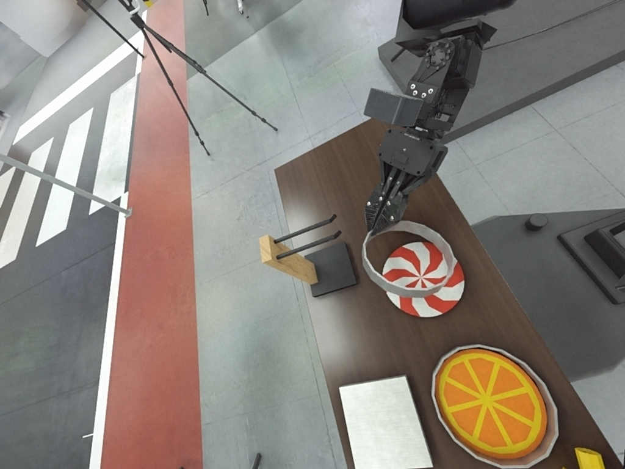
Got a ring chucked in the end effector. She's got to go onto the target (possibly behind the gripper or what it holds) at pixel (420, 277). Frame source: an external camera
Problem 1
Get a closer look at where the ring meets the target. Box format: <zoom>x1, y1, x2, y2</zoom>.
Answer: <zoom>340, 150, 510, 320</zoom>
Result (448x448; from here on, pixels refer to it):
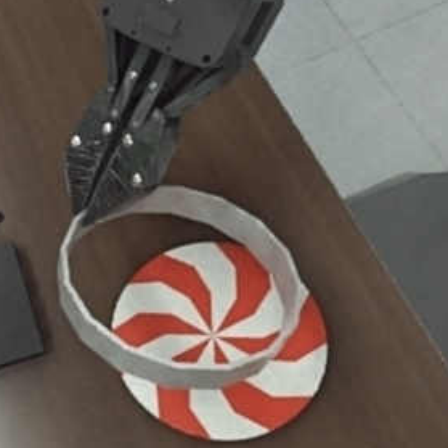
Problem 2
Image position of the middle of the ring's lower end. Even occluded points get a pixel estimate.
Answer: (169,289)
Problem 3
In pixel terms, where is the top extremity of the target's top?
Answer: (198,242)
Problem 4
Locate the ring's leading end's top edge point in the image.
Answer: (146,208)
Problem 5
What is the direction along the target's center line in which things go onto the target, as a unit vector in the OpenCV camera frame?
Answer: [0.38, 0.34, 0.86]
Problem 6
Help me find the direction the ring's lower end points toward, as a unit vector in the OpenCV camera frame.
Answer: [0.05, 0.67, 0.74]
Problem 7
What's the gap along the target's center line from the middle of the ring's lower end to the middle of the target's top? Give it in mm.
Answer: Unclear when looking along the axis: about 10 to 60 mm. A side view would settle it.
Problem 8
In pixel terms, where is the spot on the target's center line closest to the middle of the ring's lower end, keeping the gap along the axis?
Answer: (212,323)
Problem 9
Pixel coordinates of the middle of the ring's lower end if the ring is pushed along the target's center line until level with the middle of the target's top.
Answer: (172,304)
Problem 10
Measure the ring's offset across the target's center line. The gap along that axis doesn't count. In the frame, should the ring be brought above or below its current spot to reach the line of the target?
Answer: Below
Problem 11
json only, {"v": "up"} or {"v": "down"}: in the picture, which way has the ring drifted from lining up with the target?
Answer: {"v": "up"}
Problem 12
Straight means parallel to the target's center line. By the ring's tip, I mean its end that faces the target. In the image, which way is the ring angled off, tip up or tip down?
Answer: Tip down
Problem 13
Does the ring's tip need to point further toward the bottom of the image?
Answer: No
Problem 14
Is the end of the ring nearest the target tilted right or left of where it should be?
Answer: left
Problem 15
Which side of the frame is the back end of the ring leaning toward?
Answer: Right
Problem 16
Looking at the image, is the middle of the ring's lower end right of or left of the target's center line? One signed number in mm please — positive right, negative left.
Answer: -22.4
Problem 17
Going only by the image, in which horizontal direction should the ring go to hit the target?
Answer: Rightward
